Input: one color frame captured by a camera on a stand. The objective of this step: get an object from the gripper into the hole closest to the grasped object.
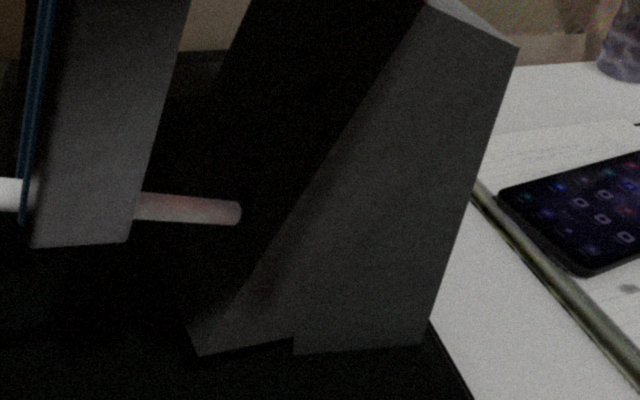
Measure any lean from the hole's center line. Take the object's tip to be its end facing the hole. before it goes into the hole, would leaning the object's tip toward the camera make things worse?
no
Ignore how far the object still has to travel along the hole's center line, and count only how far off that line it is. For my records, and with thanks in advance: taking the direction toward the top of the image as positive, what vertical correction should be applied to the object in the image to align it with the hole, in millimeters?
+1.6 mm
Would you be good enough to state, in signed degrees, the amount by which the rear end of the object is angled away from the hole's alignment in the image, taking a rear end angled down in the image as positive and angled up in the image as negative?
-4°
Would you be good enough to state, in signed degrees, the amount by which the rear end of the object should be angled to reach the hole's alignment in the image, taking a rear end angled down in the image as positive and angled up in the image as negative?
+4°
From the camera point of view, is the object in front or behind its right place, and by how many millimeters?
Behind, 1.5 mm
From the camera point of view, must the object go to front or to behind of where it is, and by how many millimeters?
To front, 1.5 mm
